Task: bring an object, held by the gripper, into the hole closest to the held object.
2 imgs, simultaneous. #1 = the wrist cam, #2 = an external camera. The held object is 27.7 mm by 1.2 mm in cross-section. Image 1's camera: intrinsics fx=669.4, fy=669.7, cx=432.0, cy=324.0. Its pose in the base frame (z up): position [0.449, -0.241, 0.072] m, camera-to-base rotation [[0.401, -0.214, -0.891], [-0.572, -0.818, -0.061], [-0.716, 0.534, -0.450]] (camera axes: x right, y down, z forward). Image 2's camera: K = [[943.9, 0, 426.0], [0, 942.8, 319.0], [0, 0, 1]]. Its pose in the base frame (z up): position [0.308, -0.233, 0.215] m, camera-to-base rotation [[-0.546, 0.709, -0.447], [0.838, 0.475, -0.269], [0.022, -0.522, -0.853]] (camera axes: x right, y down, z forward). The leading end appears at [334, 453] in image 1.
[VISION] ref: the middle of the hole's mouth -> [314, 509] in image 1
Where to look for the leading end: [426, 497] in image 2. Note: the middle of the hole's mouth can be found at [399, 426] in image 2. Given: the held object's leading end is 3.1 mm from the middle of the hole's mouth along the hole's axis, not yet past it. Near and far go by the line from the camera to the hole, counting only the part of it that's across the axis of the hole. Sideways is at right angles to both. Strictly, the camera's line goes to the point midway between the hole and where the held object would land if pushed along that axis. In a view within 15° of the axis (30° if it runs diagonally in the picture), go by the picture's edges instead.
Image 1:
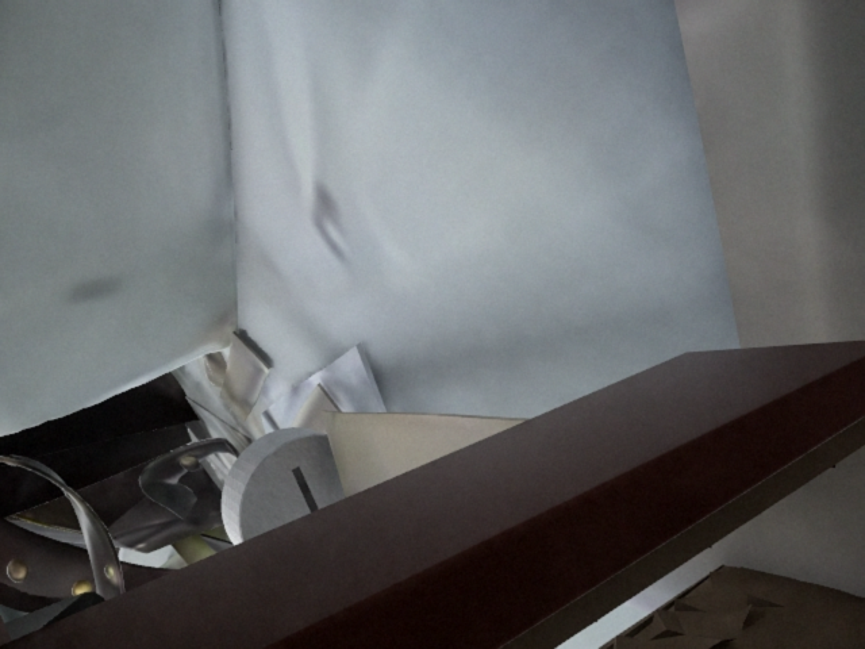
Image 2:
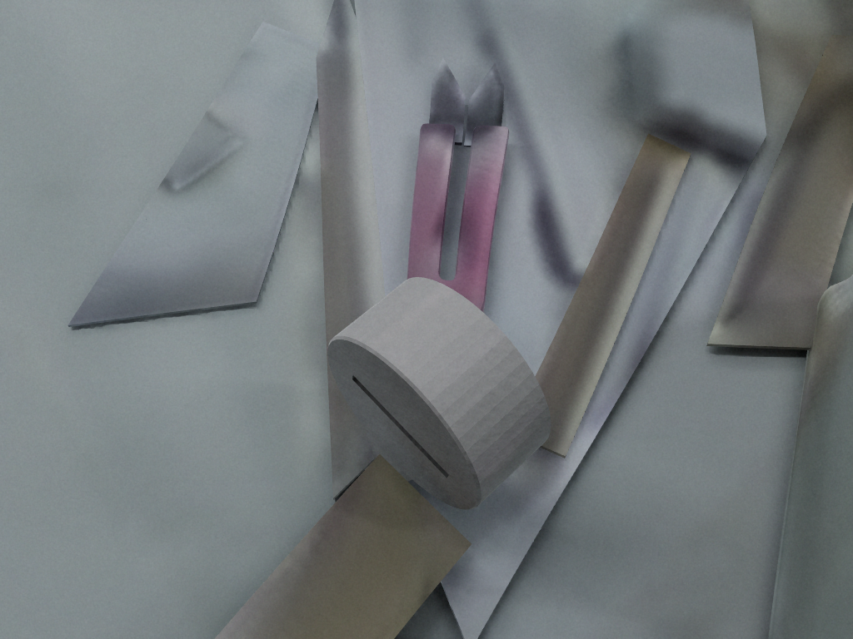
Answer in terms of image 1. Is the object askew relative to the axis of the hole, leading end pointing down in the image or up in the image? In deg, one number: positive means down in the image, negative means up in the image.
+1.1
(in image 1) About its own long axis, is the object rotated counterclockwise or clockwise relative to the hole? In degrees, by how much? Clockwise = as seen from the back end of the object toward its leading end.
9.0° clockwise
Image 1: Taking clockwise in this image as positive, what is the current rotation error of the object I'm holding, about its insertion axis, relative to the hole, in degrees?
+9.0°
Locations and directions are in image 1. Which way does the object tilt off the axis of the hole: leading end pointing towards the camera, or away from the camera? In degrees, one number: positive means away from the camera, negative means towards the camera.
+9.1
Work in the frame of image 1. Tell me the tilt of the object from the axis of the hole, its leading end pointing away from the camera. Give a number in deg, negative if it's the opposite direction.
+9.1
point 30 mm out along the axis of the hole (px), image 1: [354, 532]
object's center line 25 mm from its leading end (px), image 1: [357, 457]
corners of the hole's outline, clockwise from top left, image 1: [291, 470], [299, 465], [336, 547], [328, 552]
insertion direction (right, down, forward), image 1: [-0.52, 0.03, 0.86]
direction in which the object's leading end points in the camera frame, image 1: [-0.40, 0.12, 0.91]
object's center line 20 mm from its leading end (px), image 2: [367, 568]
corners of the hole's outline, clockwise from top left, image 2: [352, 374], [448, 474], [447, 478], [352, 379]
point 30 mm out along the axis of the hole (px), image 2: [288, 522]
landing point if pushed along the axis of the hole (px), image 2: [436, 488]
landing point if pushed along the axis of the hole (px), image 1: [330, 451]
